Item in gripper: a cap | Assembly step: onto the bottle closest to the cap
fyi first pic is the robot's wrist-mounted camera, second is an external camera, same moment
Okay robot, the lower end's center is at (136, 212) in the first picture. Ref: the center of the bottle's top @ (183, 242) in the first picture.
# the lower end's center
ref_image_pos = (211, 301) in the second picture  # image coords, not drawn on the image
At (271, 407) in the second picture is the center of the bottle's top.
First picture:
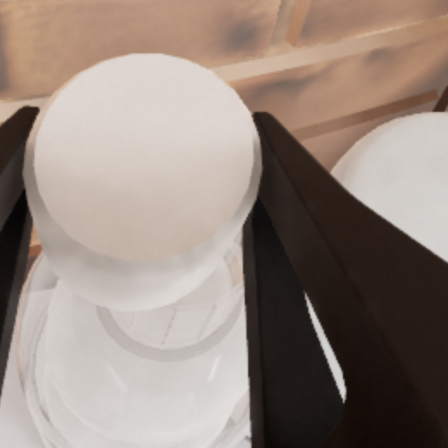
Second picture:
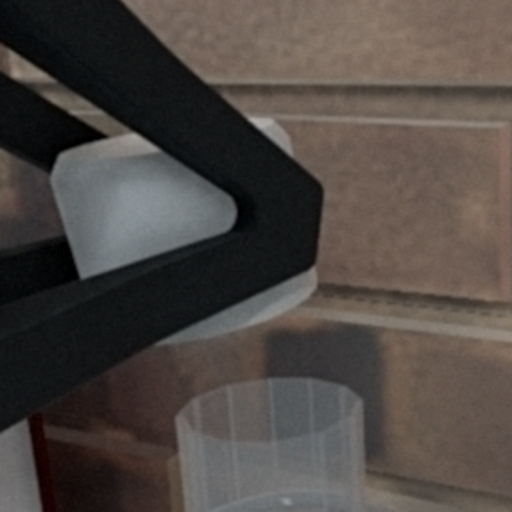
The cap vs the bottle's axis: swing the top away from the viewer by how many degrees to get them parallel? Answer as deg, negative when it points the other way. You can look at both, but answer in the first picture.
10
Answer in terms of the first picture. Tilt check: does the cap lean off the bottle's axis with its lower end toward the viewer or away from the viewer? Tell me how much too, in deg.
away, 10 degrees
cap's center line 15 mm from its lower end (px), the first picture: (140, 185)
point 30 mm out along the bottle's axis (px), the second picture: (260, 242)
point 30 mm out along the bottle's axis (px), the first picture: (205, 170)
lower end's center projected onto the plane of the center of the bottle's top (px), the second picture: (219, 398)
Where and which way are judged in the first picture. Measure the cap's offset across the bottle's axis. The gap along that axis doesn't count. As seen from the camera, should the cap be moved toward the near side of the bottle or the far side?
far
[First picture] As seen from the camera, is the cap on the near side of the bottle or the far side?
near
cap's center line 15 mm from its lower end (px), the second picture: (189, 220)
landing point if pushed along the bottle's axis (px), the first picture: (130, 252)
